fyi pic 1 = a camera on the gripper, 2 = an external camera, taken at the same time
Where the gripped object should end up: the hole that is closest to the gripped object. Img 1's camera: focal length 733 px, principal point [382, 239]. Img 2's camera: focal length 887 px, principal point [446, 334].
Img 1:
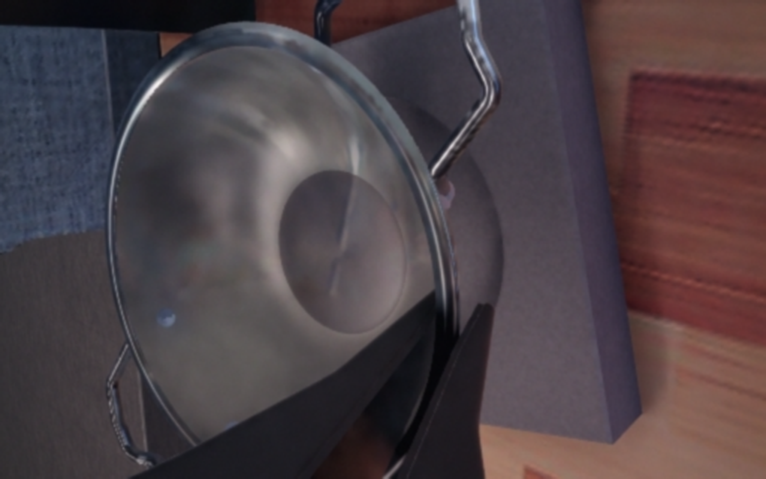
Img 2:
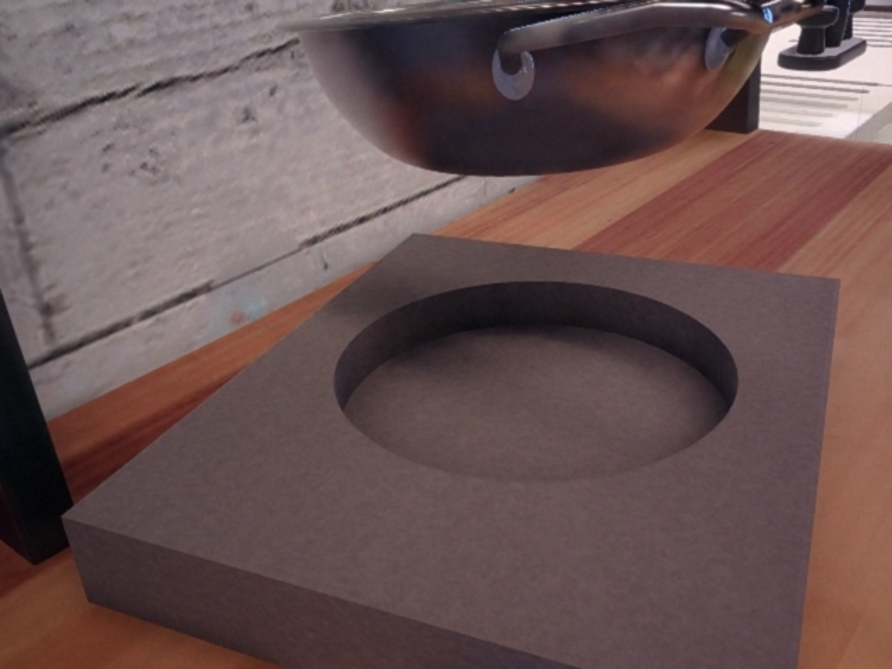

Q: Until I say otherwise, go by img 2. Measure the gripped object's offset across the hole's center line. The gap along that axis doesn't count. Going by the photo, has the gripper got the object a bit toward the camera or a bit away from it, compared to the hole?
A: A bit away from the camera, 20.0 mm.
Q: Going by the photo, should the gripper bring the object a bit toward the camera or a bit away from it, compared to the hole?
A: A bit toward the camera, 20.0 mm.
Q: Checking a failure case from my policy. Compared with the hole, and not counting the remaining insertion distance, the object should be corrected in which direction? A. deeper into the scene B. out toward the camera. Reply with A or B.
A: B
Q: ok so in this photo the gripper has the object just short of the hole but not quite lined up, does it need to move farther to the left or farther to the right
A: farther to the left
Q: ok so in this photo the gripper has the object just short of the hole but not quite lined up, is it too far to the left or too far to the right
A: too far to the right
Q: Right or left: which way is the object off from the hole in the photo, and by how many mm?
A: Right, 1.9 mm
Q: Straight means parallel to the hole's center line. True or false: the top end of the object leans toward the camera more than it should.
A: False
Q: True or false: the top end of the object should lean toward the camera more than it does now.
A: True
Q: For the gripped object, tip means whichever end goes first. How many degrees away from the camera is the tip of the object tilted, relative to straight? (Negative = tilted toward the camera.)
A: -5.7°
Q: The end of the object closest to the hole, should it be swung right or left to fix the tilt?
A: It should be swung left.
